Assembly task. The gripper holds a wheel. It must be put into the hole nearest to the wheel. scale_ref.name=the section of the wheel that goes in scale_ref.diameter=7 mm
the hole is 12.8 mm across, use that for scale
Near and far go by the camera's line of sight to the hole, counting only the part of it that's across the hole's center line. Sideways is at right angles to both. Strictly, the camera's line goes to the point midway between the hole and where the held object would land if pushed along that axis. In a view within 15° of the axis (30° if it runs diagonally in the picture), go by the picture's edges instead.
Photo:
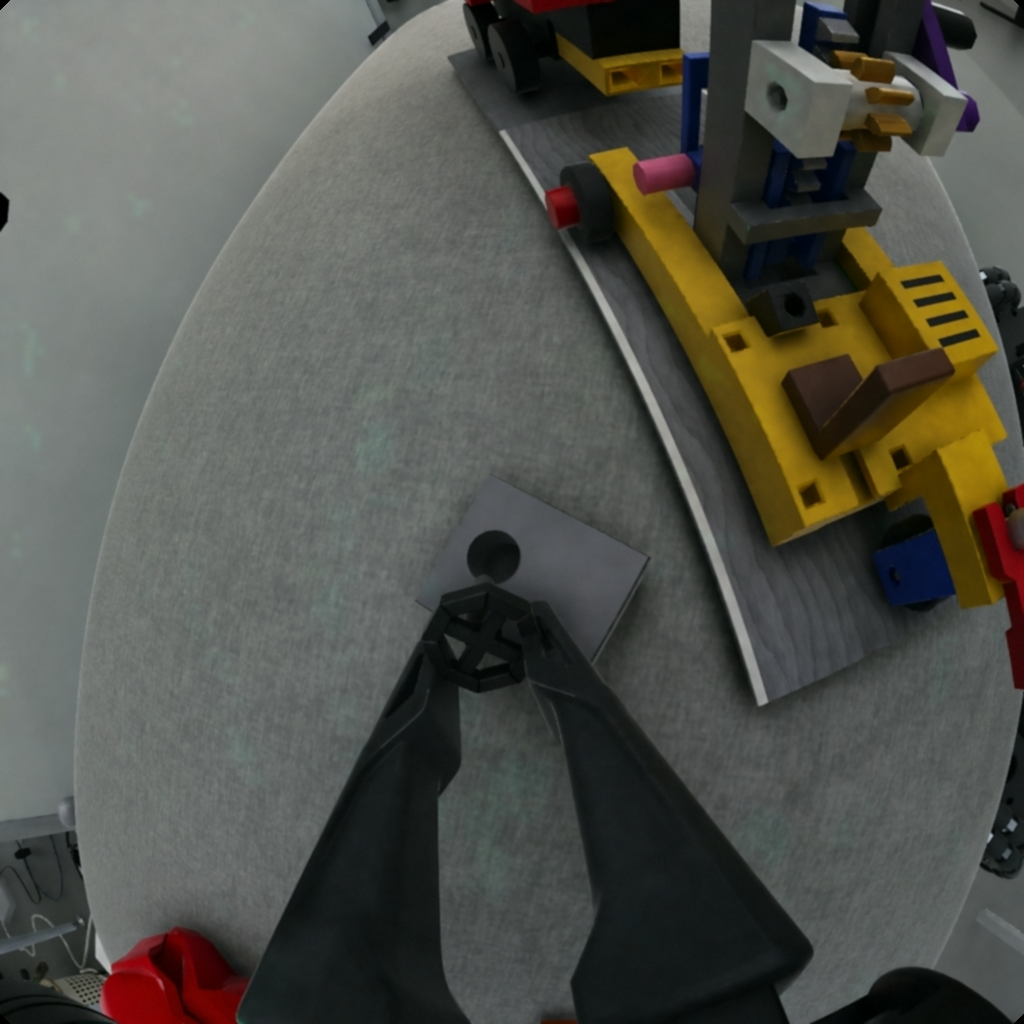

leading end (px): (484, 579)
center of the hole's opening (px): (493, 557)
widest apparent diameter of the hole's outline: 55 px
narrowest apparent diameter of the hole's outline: 52 px
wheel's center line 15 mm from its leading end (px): (483, 611)
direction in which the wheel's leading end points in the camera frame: [-0.04, -0.29, 0.95]
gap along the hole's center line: 3.3 mm
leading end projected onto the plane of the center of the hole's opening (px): (488, 581)
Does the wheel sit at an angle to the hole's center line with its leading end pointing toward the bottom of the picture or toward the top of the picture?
up
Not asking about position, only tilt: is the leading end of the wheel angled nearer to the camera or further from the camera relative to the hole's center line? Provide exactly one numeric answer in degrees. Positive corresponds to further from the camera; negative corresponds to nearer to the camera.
29
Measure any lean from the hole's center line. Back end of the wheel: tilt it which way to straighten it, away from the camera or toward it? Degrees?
Away from the camera, 29°
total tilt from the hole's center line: 35°
